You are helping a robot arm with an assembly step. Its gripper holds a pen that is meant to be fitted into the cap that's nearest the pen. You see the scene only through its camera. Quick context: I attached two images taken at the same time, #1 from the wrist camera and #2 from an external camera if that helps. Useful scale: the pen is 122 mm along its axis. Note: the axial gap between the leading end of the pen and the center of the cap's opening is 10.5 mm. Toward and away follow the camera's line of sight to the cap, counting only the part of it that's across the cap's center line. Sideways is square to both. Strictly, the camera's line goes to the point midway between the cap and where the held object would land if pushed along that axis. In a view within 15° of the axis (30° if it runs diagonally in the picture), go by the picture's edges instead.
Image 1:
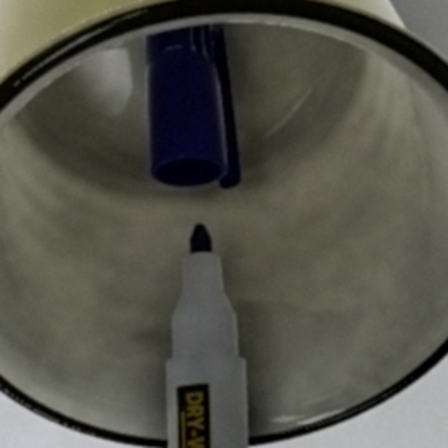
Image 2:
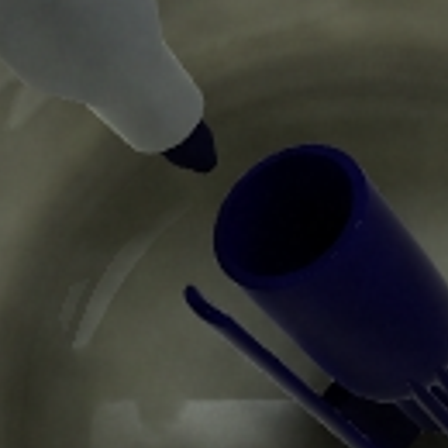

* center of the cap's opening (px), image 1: [188, 172]
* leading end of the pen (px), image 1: [199, 223]
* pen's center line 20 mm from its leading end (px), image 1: [204, 319]
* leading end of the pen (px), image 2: [209, 167]
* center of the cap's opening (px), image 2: [287, 213]
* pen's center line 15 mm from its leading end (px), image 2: [115, 62]
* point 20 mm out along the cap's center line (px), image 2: [173, 85]
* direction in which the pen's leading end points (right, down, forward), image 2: [0.33, 0.53, 0.78]
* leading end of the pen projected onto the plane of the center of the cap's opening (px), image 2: [268, 230]
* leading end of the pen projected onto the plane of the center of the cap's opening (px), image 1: [196, 175]

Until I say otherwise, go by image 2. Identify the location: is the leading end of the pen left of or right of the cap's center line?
left
